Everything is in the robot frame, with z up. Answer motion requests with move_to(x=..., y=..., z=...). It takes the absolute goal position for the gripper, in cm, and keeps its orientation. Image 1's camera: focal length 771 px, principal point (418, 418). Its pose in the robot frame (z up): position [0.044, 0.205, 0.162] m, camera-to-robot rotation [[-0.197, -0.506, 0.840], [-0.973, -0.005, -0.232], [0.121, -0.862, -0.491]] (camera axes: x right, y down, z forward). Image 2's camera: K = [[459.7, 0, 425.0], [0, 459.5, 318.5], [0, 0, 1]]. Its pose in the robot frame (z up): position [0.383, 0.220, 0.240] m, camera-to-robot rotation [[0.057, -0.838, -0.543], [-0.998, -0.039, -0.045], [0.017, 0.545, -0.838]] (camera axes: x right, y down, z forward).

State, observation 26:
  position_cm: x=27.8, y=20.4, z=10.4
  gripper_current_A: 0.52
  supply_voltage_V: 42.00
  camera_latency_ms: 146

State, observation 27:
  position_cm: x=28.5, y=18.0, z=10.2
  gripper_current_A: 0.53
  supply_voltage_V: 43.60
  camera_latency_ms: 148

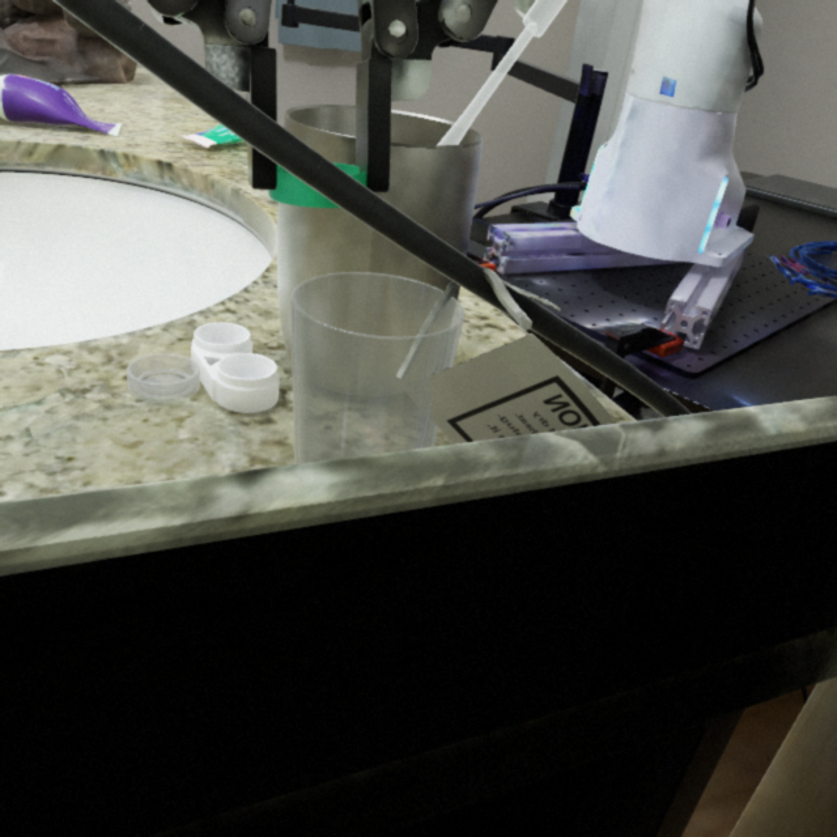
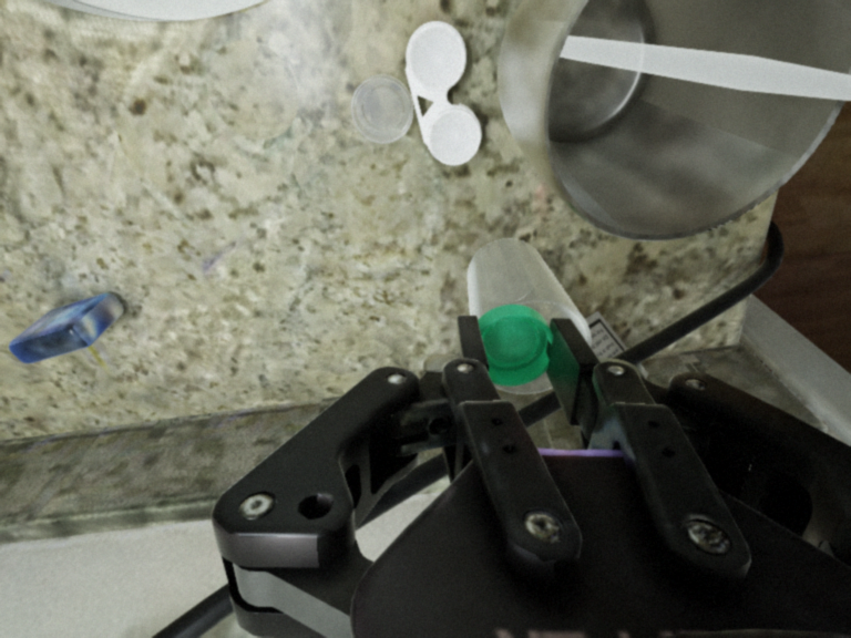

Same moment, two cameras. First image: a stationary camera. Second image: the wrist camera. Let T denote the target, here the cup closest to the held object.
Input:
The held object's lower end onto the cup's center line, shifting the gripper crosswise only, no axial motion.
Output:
move_to(x=26.2, y=16.2, z=10.2)
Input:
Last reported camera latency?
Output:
148 ms
